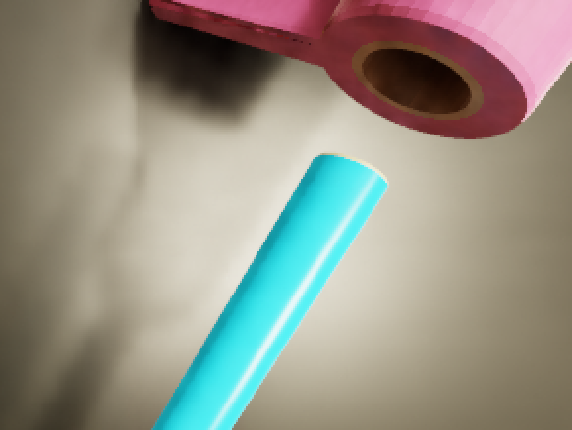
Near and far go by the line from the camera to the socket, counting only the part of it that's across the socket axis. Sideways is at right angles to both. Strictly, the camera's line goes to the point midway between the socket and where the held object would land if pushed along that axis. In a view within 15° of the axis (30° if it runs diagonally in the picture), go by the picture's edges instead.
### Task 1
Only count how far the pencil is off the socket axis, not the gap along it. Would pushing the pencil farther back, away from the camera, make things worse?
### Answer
No

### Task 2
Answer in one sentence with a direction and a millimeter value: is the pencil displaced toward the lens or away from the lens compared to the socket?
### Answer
It is displaced 1.9 mm toward the lens.

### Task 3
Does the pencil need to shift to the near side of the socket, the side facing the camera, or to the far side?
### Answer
far

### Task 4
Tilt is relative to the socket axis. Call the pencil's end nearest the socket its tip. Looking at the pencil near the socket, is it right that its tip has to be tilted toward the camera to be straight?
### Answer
Yes

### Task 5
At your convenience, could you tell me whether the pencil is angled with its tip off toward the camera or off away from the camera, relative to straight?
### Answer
Away

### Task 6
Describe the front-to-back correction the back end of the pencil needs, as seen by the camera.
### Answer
Leaning away from the camera

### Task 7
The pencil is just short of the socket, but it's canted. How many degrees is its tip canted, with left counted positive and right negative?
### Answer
+3°

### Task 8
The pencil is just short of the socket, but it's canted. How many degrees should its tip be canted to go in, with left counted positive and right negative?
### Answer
-3°

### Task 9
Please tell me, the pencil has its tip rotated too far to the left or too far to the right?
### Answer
Too far to the left.
